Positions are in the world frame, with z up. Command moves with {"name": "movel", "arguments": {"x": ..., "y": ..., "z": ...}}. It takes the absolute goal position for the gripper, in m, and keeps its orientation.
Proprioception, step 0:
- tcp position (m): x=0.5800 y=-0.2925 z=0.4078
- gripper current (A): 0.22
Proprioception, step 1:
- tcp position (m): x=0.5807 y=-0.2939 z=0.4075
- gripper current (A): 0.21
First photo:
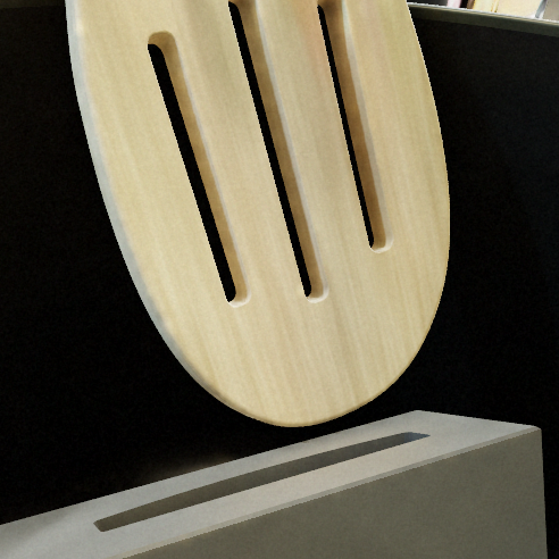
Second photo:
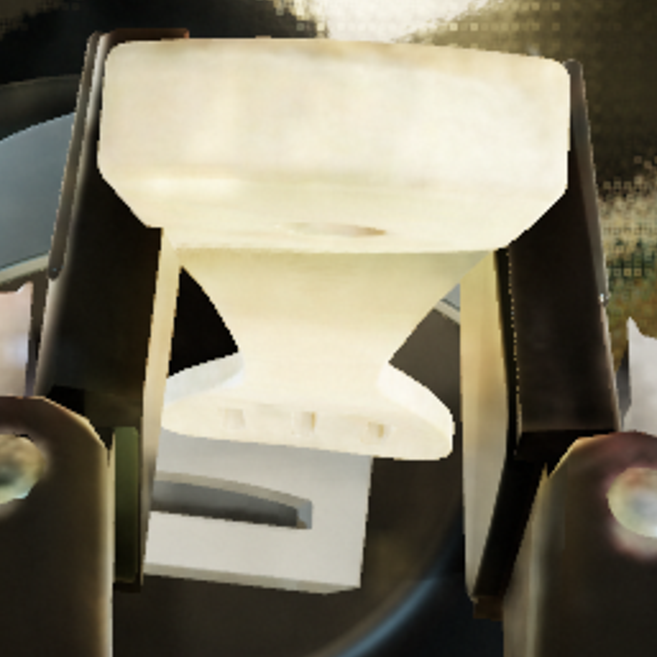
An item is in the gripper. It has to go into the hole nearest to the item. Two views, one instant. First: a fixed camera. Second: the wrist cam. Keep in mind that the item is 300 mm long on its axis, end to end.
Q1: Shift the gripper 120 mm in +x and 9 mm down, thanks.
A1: {"name": "movel", "arguments": {"x": 0.7007, "y": -0.2939, "z": 0.3985}}
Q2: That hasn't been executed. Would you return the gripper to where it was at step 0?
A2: {"name": "movel", "arguments": {"x": 0.5800, "y": -0.2925, "z": 0.4078}}
